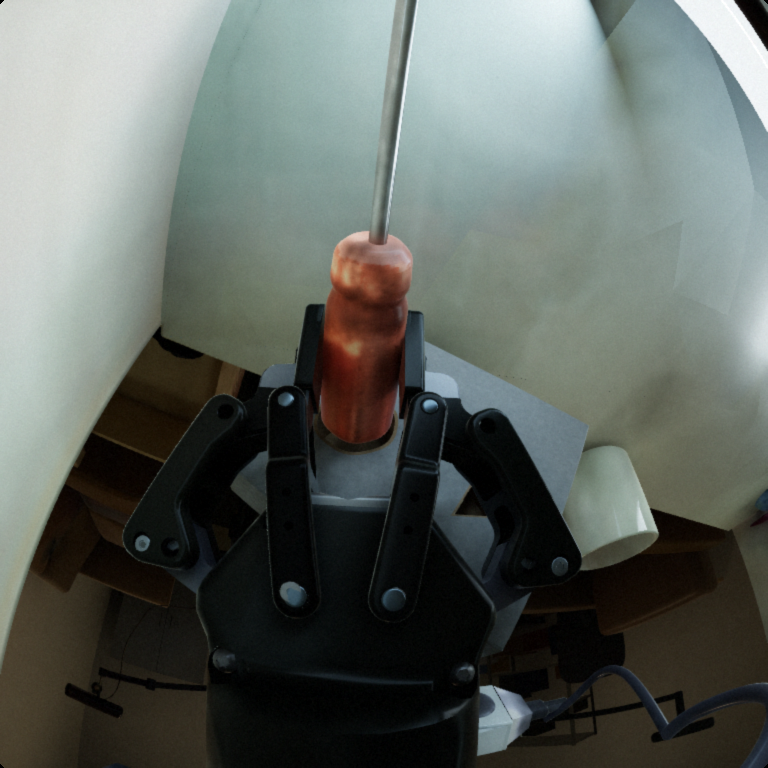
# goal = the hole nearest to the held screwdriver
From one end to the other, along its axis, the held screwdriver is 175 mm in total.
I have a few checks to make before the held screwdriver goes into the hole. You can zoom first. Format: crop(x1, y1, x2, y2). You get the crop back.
crop(180, 170, 590, 580)
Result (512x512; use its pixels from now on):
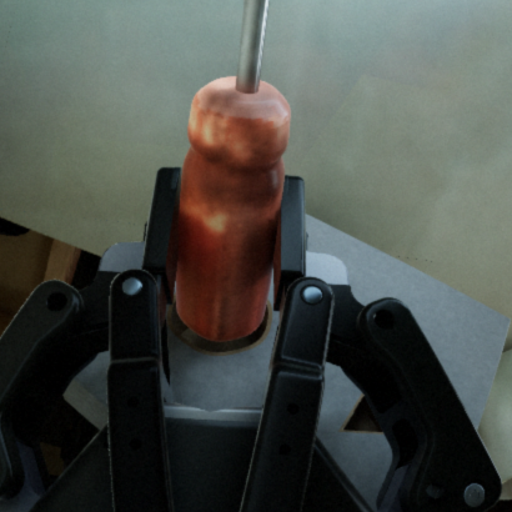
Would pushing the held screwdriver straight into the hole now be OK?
Yes. It's lined up and straight, so guide it straight in.
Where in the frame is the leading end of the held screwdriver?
(220, 311)
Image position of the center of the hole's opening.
(220, 312)
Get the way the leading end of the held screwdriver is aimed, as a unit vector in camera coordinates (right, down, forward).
[-0.11, 0.70, 0.70]
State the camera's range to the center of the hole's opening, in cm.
17.4 cm
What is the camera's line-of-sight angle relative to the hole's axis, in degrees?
40
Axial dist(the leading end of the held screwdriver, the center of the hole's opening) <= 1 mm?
yes
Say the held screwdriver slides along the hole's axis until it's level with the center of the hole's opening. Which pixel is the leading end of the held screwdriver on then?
(220, 312)
